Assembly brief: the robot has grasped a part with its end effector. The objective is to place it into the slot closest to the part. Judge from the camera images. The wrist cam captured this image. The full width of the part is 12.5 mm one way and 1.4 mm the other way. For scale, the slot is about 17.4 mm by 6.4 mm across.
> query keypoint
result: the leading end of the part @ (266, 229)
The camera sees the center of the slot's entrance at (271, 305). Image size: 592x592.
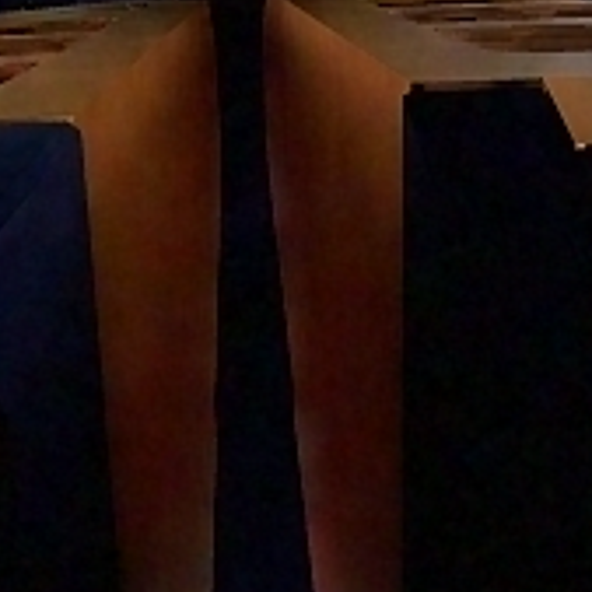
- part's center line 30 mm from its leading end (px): (265, 139)
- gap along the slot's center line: 11 mm
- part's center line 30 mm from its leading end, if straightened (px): (263, 113)
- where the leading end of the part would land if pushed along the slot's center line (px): (267, 263)

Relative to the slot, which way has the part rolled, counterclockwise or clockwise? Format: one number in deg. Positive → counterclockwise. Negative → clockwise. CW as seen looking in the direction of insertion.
14

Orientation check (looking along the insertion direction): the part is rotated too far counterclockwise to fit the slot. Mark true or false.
True

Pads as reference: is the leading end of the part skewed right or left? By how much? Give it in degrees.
0°

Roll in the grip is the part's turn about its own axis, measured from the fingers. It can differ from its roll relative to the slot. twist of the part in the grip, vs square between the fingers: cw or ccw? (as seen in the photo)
ccw

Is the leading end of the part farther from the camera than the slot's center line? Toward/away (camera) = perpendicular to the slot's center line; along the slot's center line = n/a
yes

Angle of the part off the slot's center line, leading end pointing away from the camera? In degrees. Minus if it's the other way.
5

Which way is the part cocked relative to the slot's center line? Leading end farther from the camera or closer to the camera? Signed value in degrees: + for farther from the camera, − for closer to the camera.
5
